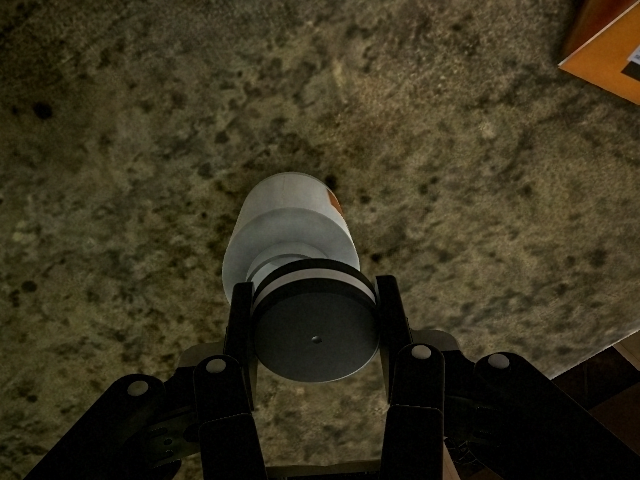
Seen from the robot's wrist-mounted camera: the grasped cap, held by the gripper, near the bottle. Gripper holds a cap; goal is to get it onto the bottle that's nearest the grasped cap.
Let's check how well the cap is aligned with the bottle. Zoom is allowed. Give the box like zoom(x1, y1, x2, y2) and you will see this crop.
zoom(110, 150, 390, 430)
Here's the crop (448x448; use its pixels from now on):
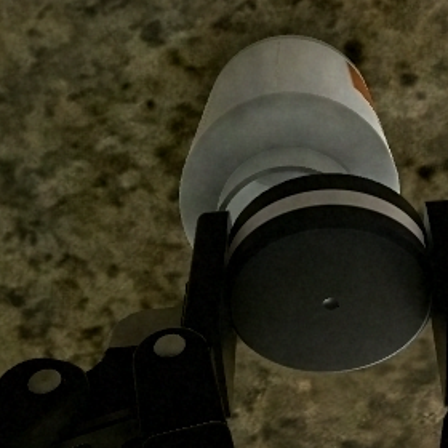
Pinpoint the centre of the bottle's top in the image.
[290, 239]
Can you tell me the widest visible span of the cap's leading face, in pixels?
201 px
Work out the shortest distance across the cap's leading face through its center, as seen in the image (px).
151 px
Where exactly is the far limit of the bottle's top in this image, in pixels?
[293, 310]
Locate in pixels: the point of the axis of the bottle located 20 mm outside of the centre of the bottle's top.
[290, 280]
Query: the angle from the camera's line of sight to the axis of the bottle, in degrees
22°
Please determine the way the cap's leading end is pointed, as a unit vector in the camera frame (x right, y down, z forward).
[-0.04, -0.58, 0.82]
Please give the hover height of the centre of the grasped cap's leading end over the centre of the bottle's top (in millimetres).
7 mm
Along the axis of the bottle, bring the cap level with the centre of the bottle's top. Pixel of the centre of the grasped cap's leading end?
[326, 239]
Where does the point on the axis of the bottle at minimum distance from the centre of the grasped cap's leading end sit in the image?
[290, 252]
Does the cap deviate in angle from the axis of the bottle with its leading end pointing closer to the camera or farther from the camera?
closer
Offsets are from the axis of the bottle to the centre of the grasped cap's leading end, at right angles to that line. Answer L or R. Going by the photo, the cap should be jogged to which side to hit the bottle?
L
